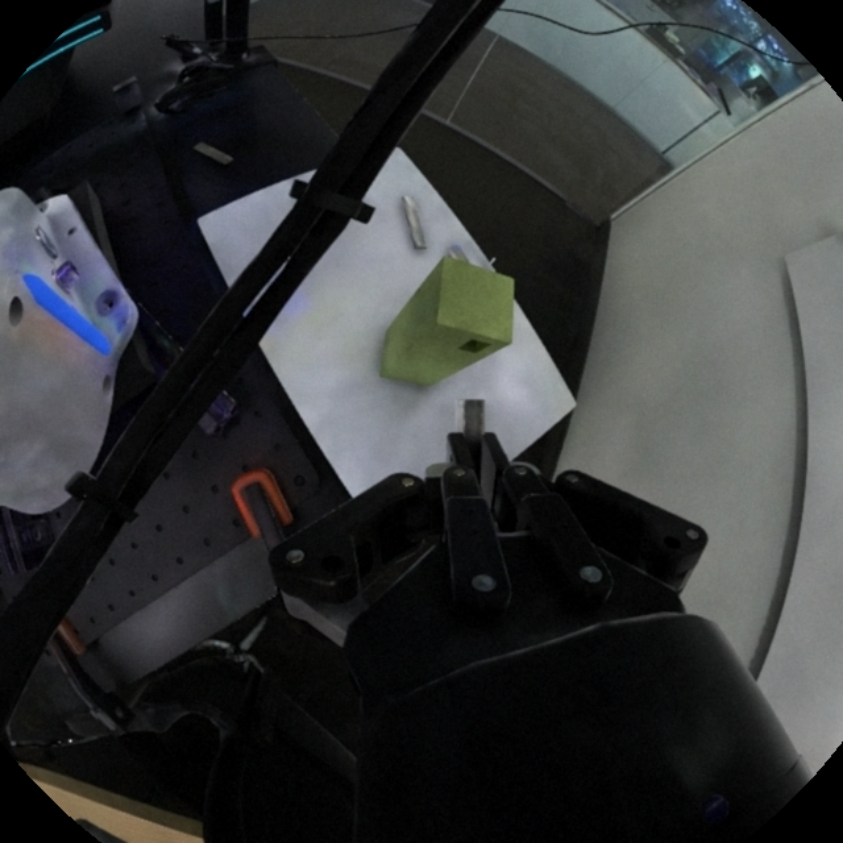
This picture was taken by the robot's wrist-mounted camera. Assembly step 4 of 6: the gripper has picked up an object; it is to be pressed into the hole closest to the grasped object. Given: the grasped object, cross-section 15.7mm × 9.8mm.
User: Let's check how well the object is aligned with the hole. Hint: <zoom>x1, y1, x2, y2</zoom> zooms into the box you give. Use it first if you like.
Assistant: <zoom>410, 330, 600, 520</zoom>
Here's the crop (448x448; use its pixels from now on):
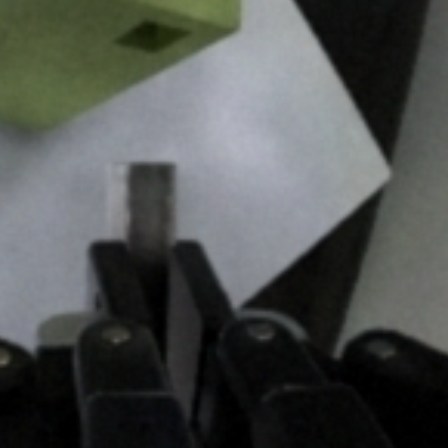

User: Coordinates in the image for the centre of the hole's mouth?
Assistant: [151, 37]

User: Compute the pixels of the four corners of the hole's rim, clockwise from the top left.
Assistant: [111, 42], [146, 19], [193, 32], [155, 54]

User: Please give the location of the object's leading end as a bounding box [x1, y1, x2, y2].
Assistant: [107, 160, 177, 163]

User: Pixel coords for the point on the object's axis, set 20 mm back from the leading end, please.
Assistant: [140, 262]

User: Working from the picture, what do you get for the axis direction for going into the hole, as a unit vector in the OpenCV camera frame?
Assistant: [0.11, -0.98, 0.15]

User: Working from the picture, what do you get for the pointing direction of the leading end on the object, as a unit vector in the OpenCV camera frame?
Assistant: [0.01, -1.00, -0.02]

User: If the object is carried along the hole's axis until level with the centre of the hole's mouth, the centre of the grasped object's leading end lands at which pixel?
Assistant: [151, 37]

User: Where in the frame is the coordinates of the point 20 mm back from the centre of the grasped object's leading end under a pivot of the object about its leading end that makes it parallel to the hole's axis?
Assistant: [132, 262]

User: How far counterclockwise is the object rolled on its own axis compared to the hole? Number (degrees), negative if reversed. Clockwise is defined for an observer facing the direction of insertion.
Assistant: 9

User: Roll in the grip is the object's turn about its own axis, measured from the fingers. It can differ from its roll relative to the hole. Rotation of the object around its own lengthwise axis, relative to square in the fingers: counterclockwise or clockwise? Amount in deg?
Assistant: clockwise, 8°

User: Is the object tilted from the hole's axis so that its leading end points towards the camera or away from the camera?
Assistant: towards

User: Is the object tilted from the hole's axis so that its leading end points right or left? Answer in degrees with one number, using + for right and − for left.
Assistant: -5

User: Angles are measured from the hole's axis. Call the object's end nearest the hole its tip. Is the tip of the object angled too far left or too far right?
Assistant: Too far left

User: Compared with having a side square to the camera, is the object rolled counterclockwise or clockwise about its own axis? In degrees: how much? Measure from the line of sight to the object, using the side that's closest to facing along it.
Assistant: clockwise, 17°

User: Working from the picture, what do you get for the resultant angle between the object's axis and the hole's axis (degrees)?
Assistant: 11°
